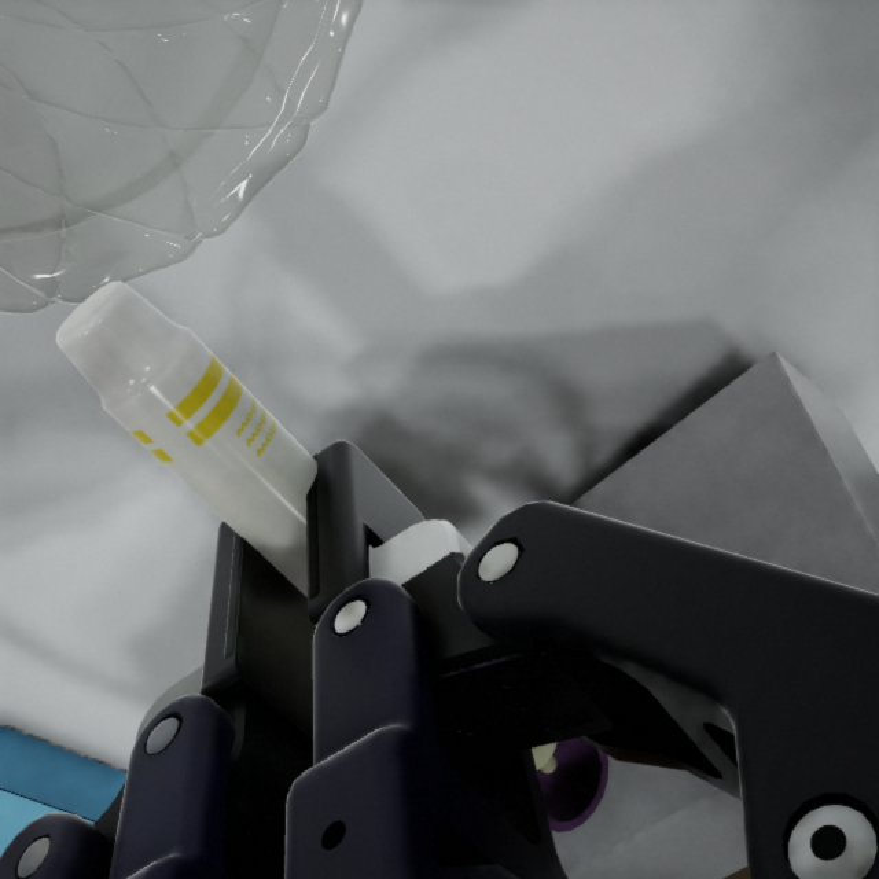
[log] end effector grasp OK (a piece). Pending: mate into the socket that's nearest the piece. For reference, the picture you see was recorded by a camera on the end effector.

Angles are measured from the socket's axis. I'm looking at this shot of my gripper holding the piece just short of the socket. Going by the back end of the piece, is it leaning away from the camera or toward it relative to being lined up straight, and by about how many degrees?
Toward the camera, 5°
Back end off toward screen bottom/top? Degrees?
Toward screen top, 14°
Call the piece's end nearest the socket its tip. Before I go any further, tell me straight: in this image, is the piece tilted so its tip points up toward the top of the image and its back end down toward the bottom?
No
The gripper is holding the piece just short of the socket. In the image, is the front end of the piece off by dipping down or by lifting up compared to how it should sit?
down
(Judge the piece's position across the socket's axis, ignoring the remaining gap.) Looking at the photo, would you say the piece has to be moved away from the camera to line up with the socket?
No
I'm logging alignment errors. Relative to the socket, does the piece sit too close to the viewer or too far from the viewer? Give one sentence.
It sits too far from the viewer.
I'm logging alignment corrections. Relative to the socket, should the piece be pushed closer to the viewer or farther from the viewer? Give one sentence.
It should be pushed closer to the viewer.
